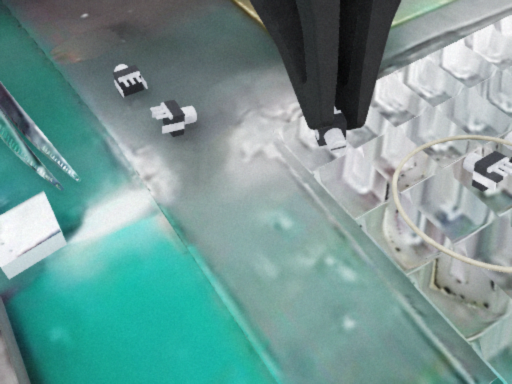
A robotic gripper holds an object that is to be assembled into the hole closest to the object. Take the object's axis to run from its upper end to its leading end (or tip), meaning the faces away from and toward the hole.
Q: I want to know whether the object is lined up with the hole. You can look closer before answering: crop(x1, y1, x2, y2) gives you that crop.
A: crop(250, 50, 450, 250)
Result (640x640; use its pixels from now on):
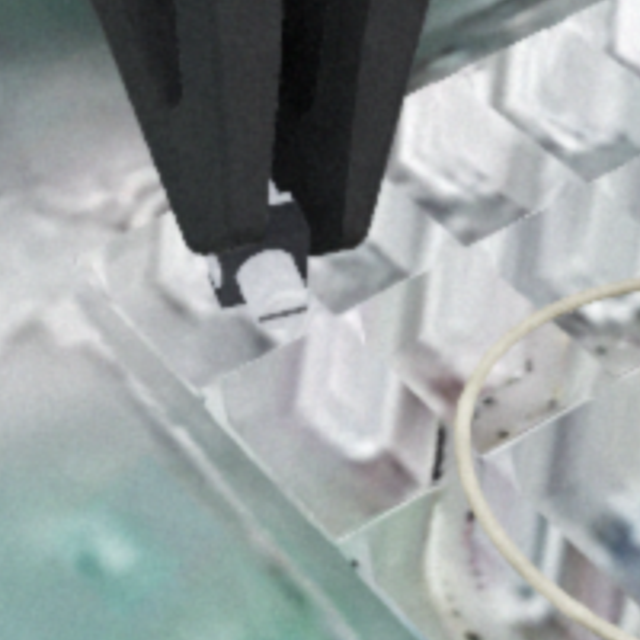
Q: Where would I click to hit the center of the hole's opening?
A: (203, 289)
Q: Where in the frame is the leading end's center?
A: (257, 284)
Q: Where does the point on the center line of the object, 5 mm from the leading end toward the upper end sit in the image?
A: (258, 253)
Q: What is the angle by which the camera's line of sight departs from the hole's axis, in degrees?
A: 46°
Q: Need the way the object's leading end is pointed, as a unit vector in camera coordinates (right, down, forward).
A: [0.08, 0.57, 0.82]
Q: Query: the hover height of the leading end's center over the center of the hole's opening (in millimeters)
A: 1.6 mm
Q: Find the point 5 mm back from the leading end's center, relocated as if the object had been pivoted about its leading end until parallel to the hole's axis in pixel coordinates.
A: (260, 250)
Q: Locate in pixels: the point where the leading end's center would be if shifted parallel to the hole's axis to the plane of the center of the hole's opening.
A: (255, 294)
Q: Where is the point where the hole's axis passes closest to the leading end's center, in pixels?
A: (204, 279)
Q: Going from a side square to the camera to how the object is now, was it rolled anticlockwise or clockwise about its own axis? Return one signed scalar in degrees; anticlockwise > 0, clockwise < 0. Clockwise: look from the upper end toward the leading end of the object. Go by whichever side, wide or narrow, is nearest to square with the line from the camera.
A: 20
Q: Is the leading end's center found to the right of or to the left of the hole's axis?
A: right
